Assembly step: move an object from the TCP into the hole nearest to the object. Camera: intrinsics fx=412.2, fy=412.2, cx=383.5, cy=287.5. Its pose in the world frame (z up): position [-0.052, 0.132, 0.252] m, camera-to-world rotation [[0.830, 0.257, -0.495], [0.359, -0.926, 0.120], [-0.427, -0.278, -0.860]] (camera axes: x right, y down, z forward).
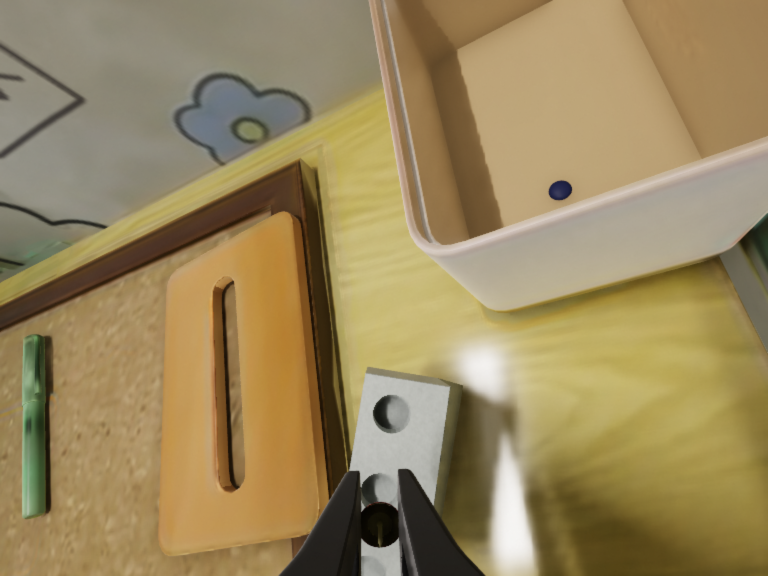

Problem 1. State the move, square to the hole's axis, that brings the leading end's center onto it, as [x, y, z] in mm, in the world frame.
[1.9, -5.4, -1.0]
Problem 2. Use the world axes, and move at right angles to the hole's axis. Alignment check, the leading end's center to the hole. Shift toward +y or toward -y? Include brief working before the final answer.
Move to the right ≈ 0.0 mm, along [0.82, 0.38, -0.44]
Move further from the camera ≈ 5.8 mm, along [0.33, -0.93, -0.18]
y: 0.0 × 0.38 + 5.8 × -0.93 = -5.4 mm
Final answer: -y
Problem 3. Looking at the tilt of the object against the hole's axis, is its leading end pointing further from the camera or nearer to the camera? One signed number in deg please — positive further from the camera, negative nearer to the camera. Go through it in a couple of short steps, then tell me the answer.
If it were straight, the object would be seen about 22° from end-on
It's seen about 30° from end-on
Its tail end leans 30 - 22 = 8° further from the camera, so its leading end points nearer to the camera
Final answer: -8
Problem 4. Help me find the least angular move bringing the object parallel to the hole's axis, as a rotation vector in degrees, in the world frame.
[-6, -3, 3]
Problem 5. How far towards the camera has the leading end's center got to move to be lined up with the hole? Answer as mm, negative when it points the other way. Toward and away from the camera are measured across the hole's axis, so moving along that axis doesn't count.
-5.8
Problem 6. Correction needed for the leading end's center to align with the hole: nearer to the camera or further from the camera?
further
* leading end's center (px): [379, 519]
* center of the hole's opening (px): [379, 493]
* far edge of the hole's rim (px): [379, 513]
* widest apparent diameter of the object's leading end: 41 px
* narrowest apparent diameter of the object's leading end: 40 px
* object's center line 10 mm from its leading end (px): [380, 545]
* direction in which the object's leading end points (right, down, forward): [-0.02, -0.01, 1.00]
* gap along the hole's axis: 33.5 mm
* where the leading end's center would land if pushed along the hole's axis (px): [379, 474]
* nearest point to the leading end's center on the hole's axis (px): [380, 544]
